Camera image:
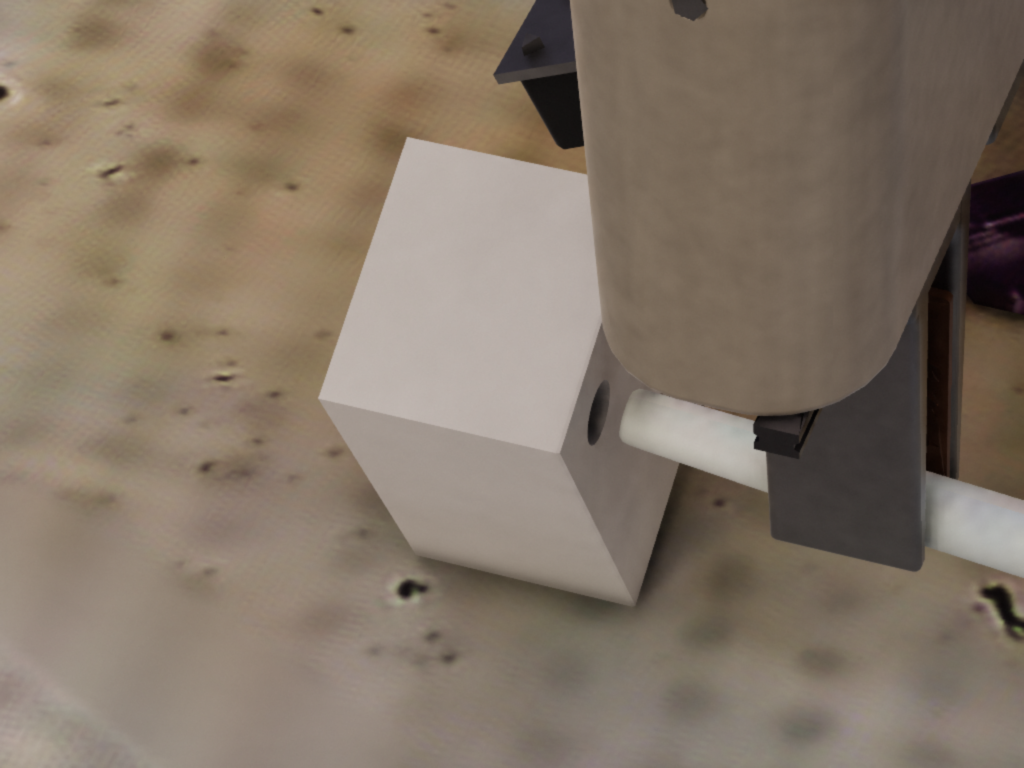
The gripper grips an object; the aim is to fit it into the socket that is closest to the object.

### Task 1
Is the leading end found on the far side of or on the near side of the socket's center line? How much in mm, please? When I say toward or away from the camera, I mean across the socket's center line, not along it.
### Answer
near side, 1.3 mm
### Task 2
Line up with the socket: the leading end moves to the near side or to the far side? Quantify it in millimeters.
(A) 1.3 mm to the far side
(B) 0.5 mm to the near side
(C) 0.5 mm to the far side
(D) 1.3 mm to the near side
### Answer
A
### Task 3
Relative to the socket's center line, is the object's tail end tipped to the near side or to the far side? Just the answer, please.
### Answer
far side
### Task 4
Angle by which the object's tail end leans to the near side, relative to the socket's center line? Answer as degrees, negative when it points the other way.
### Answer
-5
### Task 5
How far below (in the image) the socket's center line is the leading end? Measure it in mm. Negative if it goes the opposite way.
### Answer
-0.9
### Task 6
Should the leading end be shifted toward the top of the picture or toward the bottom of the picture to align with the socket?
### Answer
down
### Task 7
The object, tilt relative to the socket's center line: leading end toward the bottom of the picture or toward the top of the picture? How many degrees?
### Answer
up, 4°
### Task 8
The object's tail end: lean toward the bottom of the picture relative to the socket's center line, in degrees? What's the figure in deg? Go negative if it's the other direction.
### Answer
+4
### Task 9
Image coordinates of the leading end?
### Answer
[625, 413]
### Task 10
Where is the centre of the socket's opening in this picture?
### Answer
[598, 412]
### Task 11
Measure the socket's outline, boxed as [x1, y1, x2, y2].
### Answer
[587, 379, 609, 445]
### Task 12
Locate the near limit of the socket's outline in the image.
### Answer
[590, 410]
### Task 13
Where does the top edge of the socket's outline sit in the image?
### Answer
[606, 379]
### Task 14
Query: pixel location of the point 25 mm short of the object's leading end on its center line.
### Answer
[761, 455]
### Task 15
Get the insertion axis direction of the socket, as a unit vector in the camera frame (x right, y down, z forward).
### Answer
[-0.94, -0.21, 0.28]
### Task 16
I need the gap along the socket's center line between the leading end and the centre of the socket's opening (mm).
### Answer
5.2 mm
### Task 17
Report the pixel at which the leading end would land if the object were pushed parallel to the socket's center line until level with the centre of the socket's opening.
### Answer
[598, 407]
